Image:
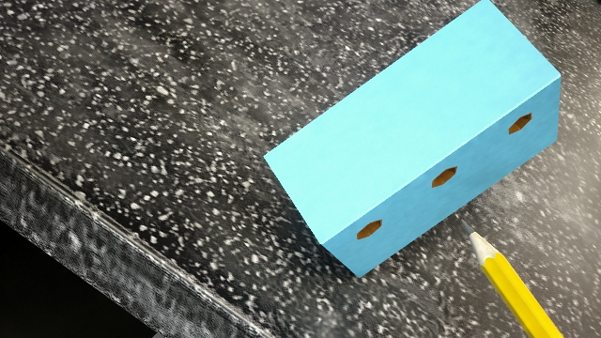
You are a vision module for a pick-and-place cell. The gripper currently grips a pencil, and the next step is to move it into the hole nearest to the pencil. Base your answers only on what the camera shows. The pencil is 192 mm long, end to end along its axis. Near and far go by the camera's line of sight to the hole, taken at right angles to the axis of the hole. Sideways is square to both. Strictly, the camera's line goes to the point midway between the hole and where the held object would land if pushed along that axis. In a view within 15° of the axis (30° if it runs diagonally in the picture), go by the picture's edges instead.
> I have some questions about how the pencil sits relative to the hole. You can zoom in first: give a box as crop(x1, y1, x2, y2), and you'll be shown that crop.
crop(370, 130, 550, 310)
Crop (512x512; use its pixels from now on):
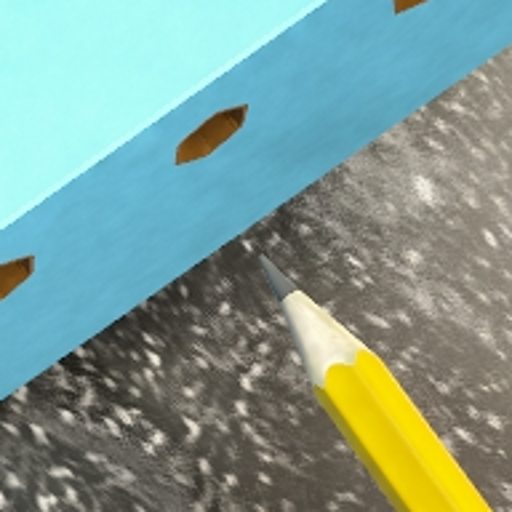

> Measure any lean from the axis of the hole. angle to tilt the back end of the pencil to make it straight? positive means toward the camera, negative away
-6°

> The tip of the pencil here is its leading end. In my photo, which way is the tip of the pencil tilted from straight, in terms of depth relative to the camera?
Away from the camera

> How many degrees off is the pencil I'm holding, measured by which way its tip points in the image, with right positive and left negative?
2°
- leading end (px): [260, 255]
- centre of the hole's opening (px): [211, 134]
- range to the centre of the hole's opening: 21.7 cm
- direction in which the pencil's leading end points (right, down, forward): [-0.43, -0.73, 0.53]
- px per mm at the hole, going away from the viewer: 3.2
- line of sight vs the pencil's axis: 68°
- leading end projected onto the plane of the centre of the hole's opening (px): [184, 157]
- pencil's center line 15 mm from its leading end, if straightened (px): [351, 373]
